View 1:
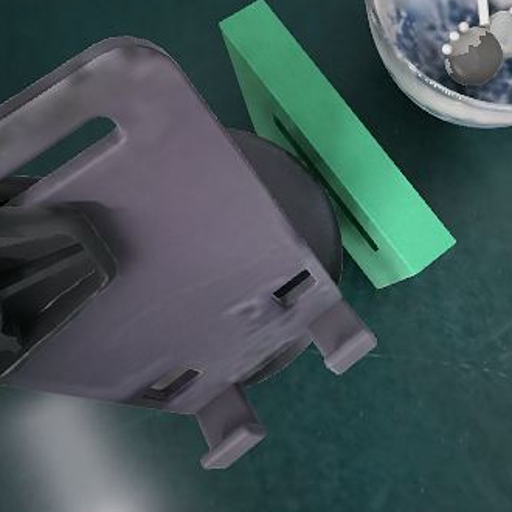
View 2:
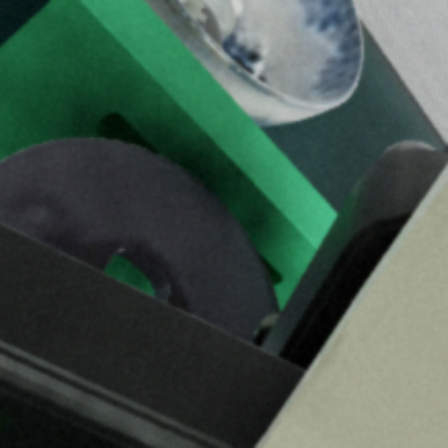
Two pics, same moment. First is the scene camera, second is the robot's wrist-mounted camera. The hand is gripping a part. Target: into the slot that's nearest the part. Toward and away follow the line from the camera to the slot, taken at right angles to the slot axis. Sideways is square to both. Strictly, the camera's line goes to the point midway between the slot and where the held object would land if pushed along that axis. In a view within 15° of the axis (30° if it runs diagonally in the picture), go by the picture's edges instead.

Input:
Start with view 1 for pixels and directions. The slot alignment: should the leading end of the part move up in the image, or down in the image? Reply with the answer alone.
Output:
down
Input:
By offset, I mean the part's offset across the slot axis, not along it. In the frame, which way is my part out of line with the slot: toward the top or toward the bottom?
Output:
top
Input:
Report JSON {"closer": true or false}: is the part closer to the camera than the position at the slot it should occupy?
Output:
{"closer": true}
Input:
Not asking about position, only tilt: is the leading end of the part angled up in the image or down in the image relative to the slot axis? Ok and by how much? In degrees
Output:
up, 1.5°
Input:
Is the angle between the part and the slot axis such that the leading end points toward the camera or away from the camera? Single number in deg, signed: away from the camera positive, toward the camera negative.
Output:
-3.6
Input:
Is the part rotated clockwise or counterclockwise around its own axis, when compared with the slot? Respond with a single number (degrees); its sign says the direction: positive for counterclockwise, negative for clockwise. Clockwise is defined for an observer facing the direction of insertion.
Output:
-1.2
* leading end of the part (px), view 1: [316, 178]
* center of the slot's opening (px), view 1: [324, 182]
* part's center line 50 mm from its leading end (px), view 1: [193, 270]
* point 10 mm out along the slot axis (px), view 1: [301, 198]
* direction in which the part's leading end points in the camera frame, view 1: [0.78, -0.61, 0.11]
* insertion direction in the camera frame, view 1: [0.79, -0.59, 0.18]
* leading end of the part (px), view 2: [211, 201]
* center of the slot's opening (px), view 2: [193, 208]
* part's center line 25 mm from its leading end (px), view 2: [171, 272]
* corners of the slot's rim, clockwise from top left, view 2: [90, 127], [115, 109], [286, 279], [260, 291]
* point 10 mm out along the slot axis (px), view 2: [180, 233]
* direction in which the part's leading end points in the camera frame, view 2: [0.23, -0.68, 0.70]
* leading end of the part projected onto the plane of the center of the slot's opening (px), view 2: [215, 193]
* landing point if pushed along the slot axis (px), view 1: [324, 173]
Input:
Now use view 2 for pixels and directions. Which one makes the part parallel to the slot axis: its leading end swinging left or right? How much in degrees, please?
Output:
left, 1.0°
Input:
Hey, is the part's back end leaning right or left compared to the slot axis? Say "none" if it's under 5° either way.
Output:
none
